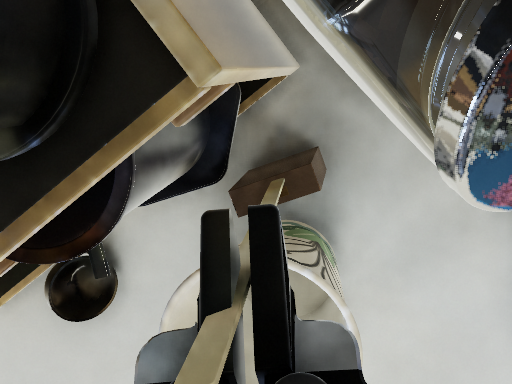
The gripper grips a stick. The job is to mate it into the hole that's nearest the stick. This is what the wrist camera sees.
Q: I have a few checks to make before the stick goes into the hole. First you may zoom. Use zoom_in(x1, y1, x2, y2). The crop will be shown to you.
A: zoom_in(240, 120, 340, 220)
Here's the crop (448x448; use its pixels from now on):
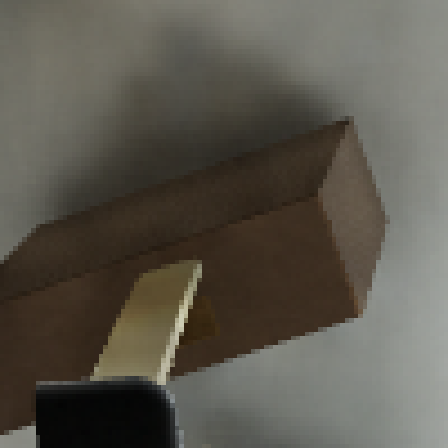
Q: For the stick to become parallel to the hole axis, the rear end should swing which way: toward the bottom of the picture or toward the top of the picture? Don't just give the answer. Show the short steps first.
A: Leading end at [171, 271]
50 mm back along its center line: [139, 350]
If it were straight, that would be at [102, 378]
The difference has a component of 29.0 px toward the top of the picture
At about 10.97 px/mm, that's 29.0 / 10.97 = 2.6 mm
Its rear end leans asin(2.6 / 50) = 3° that way, so its leading end points toward the bottom of the picture
So: down
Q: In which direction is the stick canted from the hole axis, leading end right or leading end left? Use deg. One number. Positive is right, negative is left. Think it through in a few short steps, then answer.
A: Leading end at [171, 271]
50 mm back along its center line: [139, 350]
If it were straight, that would be at [102, 378]
The difference has a component of 36.7 px right
At about 11.16 px/mm, that's 36.7 / 11.16 = 3.3 mm
Its rear end leans asin(3.3 / 50) = 4° that way, so its leading end points left
So: -4
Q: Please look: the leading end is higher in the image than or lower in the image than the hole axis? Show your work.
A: Leading end at [171, 271], hole at [169, 329]
Gap along the axis ≈ 3.1 mm
Pushed straight in, it lands at [174, 266]
Its miss has a component of 63.3 px toward the top of the picture
Scale that way ≈ 9.09 px/mm
Offset = 63.3 / 9.09 = 7.0 mm
So: higher
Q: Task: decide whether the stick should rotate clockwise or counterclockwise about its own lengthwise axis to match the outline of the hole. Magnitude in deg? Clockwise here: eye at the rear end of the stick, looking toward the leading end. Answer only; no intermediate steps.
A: 3 degrees counterclockwise
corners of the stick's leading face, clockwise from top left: [140, 274], [198, 256], [202, 269], [144, 286]
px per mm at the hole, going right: 9.2
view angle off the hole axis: 14 degrees
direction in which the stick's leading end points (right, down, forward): [0.09, -0.16, 0.98]
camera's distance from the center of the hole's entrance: 29.9 cm
